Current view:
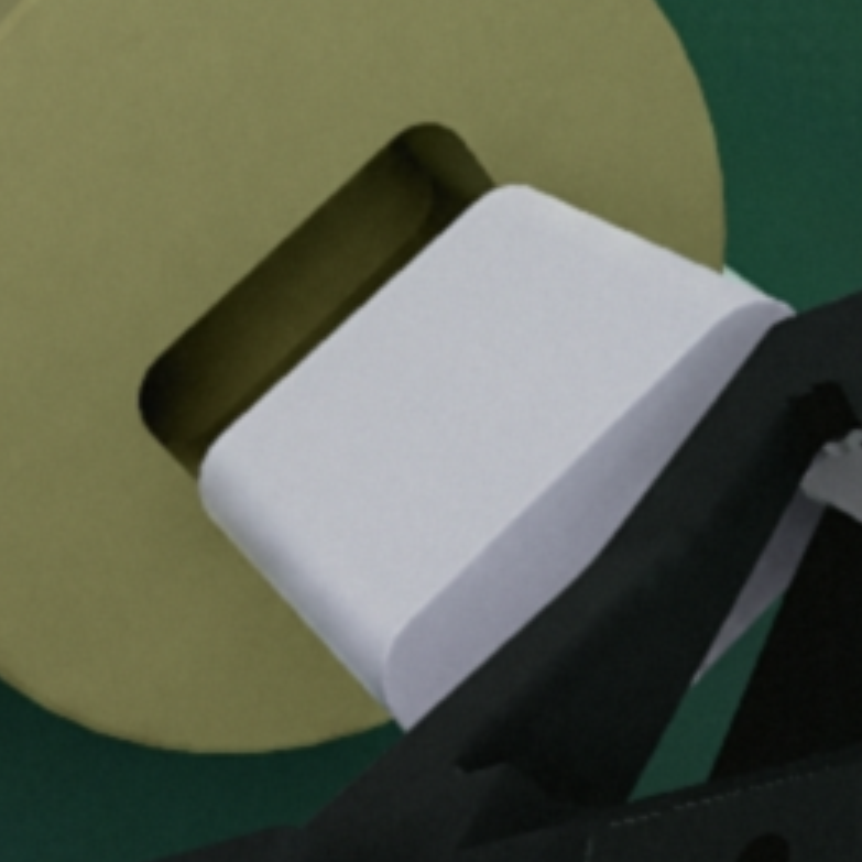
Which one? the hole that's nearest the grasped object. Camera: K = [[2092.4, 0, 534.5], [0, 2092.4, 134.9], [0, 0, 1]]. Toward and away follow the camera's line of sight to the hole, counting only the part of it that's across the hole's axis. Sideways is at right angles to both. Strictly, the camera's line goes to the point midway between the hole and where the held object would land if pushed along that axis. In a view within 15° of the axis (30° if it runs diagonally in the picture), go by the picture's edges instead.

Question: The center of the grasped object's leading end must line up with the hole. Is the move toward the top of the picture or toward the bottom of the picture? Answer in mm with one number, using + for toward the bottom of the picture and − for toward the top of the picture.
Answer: -1.9
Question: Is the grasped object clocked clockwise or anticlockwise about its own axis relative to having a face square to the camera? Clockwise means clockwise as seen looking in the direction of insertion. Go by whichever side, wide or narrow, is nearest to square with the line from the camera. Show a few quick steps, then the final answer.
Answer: Across its leading end, its midline runs from (249, 559) to (583, 246)
Square to the camera, that would run from (283, 588) to (554, 215)
So it's rolled about 13° clockwise
Answer: clockwise
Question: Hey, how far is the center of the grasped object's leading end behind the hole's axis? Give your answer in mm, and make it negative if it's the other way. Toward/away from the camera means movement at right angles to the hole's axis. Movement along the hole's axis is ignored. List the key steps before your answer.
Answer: Leading end at (420, 399), hole at (342, 321)
Gap along the axis ≈ 27.7 mm
Pushed straight in, it lands at (317, 322)
Its miss has a component of 20.6 px toward the viewer
Scale that way ≈ 6.96 px/mm
Offset = 20.6 / 6.96 = 3.0 mm
Answer: -3.0
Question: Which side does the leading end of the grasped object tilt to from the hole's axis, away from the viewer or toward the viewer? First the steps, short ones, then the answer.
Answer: Leading end at (420, 399)
50 mm back along its center line: (641, 561)
If it were straight, that would be at (670, 585)
The difference has a component of 36.4 px toward the viewer
At about 8.24 px/mm, that's 36.4 / 8.24 = 4.4 mm
Its tail end leans asin(4.4 / 50) = 5° that way, so its leading end points away from the viewer
Answer: away
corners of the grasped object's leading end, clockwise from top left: (173, 477), (520, 160), (644, 328), (320, 638)
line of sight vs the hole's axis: 32°
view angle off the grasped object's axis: 30°
